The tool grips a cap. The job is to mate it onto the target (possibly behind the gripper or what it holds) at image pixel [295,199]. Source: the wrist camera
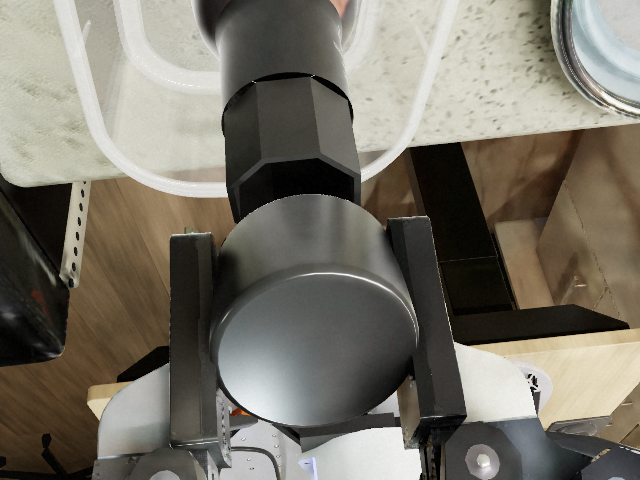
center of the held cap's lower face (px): [305, 272]
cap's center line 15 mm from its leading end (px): [311, 320]
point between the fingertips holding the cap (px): [302, 246]
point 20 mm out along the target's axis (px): [304, 282]
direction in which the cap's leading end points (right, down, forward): [-0.09, -0.51, 0.86]
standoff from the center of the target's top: 17.9 mm
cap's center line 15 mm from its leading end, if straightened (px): [313, 343]
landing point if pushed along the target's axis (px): [297, 199]
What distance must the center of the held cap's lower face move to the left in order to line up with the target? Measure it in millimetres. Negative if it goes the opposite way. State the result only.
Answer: 0.4
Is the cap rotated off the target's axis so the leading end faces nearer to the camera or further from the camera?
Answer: further
